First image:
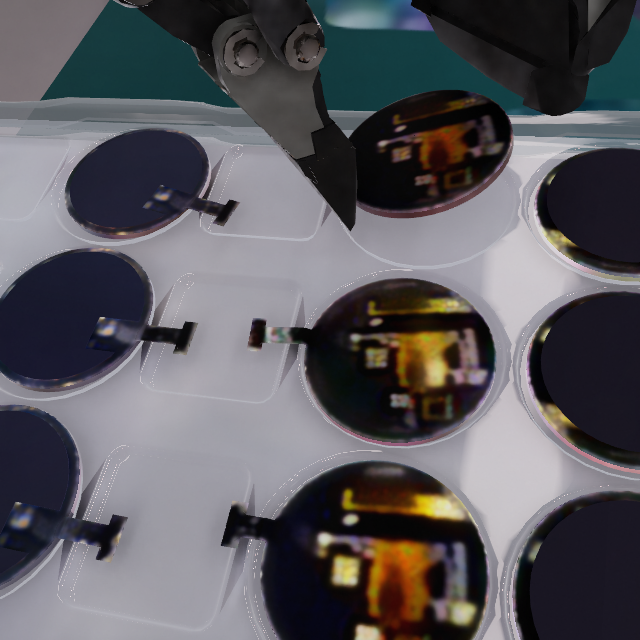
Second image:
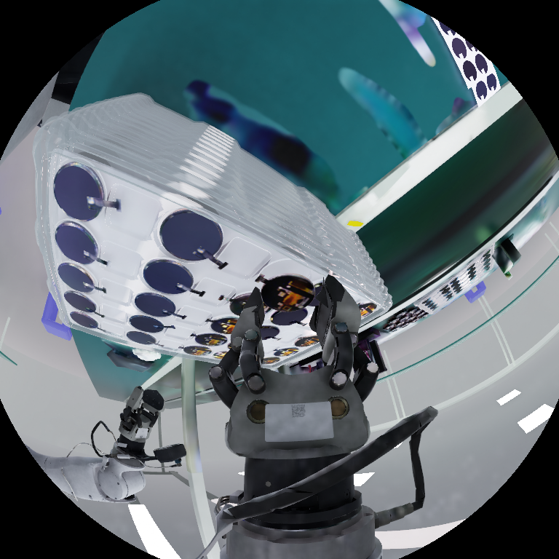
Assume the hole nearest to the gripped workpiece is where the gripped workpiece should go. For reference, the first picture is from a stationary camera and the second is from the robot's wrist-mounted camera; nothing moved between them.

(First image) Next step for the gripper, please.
Tilt the gripped workpiece's back end 12° right and 2° towards the camera, pivoting on its leading end. Then guide it straight in.
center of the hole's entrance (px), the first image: (425, 196)
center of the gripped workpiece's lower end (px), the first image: (423, 155)
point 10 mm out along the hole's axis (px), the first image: (425, 170)
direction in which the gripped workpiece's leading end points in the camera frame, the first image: [0.32, 0.58, 0.75]
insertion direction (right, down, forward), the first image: [0.13, 0.56, 0.82]
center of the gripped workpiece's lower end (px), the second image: (287, 292)
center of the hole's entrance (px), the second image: (285, 279)
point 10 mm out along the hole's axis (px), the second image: (287, 288)
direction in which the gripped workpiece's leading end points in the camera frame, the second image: [-0.01, -0.69, 0.72]
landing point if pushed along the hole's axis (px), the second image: (284, 278)
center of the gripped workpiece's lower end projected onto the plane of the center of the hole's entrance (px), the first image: (424, 195)
